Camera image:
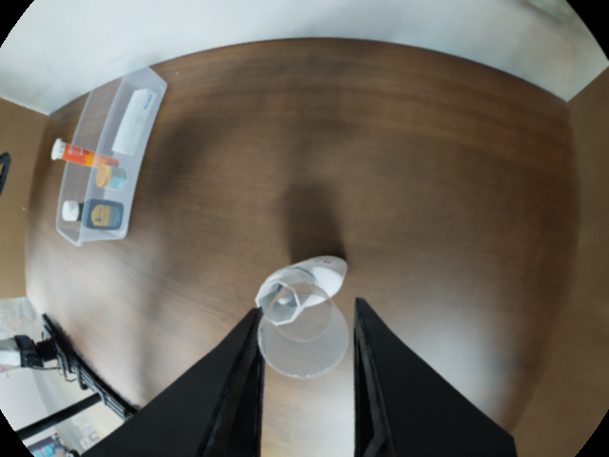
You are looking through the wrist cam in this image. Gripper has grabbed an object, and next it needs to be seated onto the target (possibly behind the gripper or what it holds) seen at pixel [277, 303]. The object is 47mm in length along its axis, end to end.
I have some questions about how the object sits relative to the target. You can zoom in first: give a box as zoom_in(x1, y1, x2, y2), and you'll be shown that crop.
zoom_in(210, 240, 380, 410)
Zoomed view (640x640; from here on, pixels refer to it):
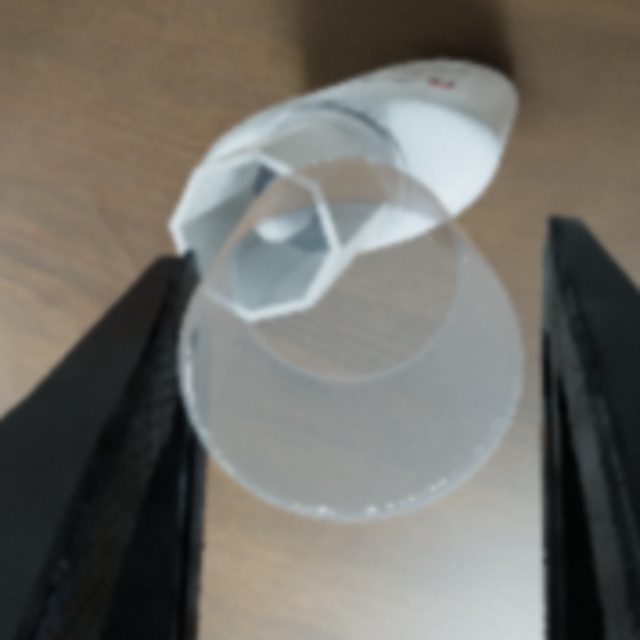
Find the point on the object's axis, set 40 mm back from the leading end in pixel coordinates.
(350, 353)
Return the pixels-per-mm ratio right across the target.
6.6
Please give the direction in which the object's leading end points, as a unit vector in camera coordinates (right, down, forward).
[-0.01, 0.15, 0.99]
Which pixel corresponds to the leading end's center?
(347, 273)
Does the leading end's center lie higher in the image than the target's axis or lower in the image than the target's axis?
lower
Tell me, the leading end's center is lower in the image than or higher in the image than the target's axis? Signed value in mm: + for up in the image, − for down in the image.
-2.3
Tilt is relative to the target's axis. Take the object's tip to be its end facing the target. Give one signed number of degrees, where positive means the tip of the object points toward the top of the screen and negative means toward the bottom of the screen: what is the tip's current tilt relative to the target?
-6
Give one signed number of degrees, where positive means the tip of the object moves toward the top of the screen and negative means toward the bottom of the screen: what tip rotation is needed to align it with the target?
6
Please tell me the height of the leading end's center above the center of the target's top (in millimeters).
6.1 mm
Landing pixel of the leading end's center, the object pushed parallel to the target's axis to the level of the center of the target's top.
(357, 260)
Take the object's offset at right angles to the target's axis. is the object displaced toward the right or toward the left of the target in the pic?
toward the right
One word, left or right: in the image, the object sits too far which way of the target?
right
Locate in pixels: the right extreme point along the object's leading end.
(465, 274)
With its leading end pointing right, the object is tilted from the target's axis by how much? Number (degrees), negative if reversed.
-14
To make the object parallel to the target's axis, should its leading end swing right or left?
right
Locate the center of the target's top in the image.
(252, 237)
